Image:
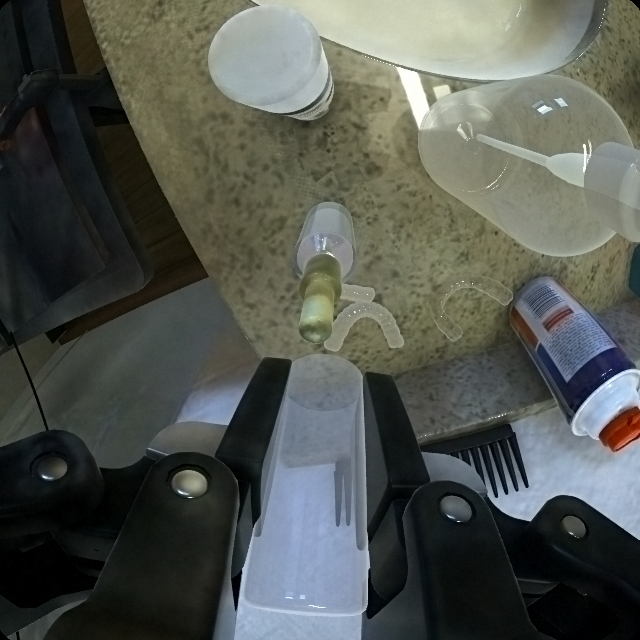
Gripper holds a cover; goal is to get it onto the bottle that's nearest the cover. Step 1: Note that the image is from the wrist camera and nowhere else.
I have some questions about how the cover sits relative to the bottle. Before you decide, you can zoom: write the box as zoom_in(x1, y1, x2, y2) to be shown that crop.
zoom_in(190, 150, 560, 520)
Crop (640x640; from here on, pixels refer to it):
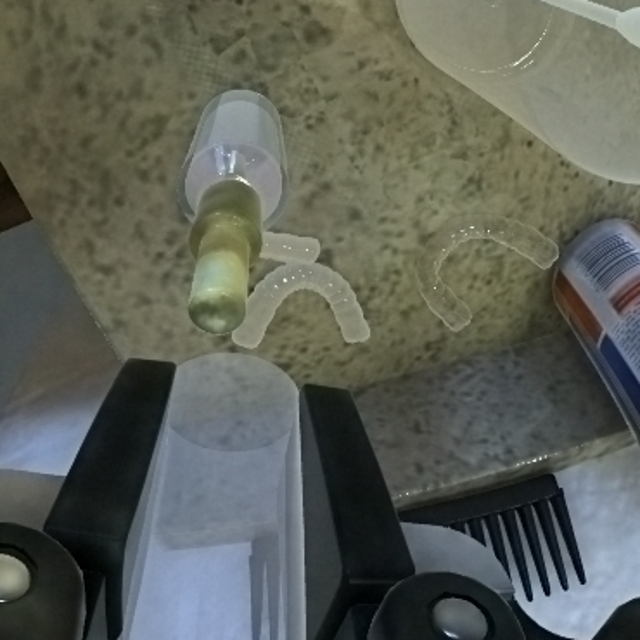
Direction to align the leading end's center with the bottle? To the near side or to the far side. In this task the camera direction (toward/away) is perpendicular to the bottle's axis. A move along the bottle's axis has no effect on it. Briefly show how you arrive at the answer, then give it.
Leading end at (229, 406), bottle at (216, 314)
Gap along the axis ≈ 31.4 mm
Pushed straight on, it lands at (239, 288)
Its miss has a component of 28.4 px to the near side
Scale that way ≈ 4.07 px/mm
Offset = 28.4 / 4.07 = 7.0 mm
Answer: Far side
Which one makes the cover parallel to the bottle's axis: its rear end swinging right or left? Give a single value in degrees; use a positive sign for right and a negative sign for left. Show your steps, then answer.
Leading end at (229, 406)
30 mm back along its center line: (214, 590)
If it were straight, that would be at (212, 593)
The difference has a component of 1.4 px right
At about 8.91 px/mm, that's 1.4 / 8.91 = 0.2 mm
Its rear end leans asin(0.2 / 30) = 0° that way
Answer: 0
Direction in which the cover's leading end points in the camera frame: [0.06, -0.54, 0.84]
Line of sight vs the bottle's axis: 37 degrees
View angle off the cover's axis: 45 degrees
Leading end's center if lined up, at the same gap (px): (200, 433)
